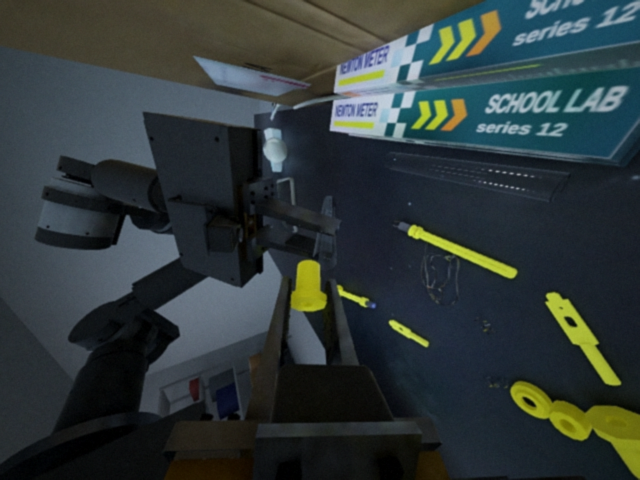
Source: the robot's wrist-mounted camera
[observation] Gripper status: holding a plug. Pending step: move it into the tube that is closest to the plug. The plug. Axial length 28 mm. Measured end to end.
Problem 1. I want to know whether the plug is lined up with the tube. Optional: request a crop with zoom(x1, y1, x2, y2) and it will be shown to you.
zoom(270, 250, 370, 350)
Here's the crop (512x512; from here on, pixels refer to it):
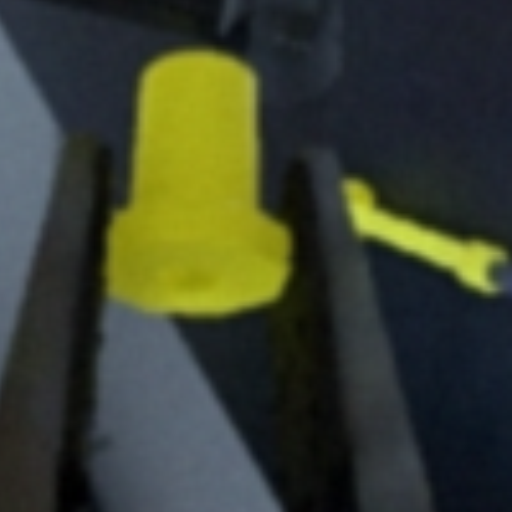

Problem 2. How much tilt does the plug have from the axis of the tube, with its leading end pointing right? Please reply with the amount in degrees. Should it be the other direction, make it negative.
-6

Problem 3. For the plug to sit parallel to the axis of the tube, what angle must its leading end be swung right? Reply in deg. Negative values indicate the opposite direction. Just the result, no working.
6

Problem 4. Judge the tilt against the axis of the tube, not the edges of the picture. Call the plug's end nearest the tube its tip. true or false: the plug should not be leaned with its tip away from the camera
false

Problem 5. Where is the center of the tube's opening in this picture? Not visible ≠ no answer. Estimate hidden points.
(280, 61)

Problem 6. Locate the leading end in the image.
(199, 81)

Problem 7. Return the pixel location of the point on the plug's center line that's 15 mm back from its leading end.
(195, 179)

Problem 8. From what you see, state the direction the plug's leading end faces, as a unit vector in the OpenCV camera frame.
[0.00, -0.77, 0.64]

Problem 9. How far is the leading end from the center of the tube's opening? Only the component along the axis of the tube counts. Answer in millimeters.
6.0 mm

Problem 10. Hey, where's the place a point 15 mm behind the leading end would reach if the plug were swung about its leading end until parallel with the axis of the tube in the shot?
(185, 152)

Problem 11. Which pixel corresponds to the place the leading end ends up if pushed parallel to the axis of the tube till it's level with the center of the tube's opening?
(203, 57)
